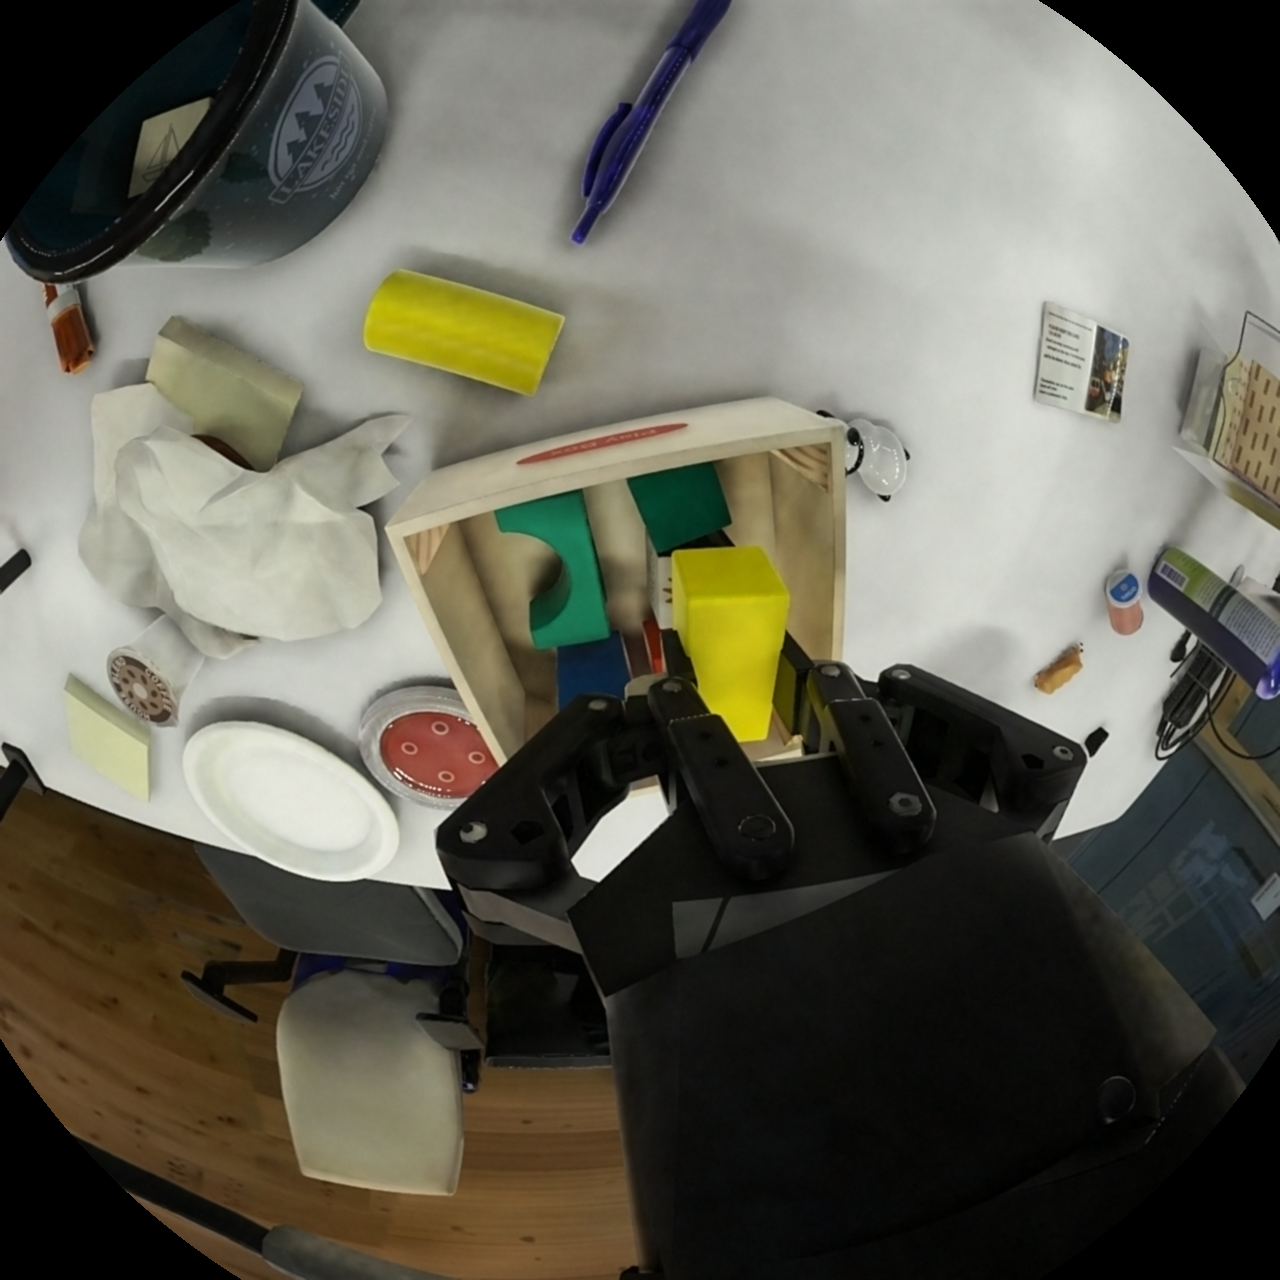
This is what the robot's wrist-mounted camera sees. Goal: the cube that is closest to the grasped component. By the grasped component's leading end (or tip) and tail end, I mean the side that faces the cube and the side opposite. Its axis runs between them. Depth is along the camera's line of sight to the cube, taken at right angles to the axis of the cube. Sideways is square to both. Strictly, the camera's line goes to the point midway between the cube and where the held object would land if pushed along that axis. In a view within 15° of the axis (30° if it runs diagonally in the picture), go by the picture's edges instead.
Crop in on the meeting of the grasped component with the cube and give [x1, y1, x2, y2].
[630, 520, 850, 740]
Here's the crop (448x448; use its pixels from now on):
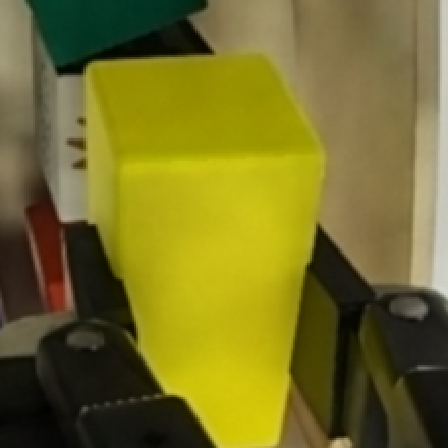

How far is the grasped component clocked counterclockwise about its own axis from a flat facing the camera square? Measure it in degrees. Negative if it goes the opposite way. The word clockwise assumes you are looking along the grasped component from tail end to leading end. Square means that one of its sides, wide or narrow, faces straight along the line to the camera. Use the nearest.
-15

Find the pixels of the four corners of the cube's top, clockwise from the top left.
(56, 74), (228, 62), (216, 210), (57, 225)

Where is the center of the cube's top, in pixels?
(141, 145)

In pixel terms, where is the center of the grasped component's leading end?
(172, 211)

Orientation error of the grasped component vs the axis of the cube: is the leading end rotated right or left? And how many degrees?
6° right

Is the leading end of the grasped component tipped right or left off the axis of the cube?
right

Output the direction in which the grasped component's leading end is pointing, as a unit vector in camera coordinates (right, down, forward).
[-0.06, -0.62, 0.78]

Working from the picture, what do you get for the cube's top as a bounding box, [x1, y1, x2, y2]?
[56, 62, 228, 225]

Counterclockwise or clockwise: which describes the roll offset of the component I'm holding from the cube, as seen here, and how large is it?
Counterclockwise, 2°.

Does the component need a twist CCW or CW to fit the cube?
It needs a 2° twist CW.

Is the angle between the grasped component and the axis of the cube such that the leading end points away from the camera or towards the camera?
towards

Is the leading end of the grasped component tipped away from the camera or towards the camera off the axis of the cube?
towards

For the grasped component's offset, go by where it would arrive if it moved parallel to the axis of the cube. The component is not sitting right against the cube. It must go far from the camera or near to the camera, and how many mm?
Near to the camera, by 3.9 mm.

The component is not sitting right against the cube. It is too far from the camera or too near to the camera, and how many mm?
Too far from the camera, by 3.9 mm.

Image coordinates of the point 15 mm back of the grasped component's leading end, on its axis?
(188, 267)

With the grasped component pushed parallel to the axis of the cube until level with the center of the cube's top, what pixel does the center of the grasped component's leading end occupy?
(149, 162)

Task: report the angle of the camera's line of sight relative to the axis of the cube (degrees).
32
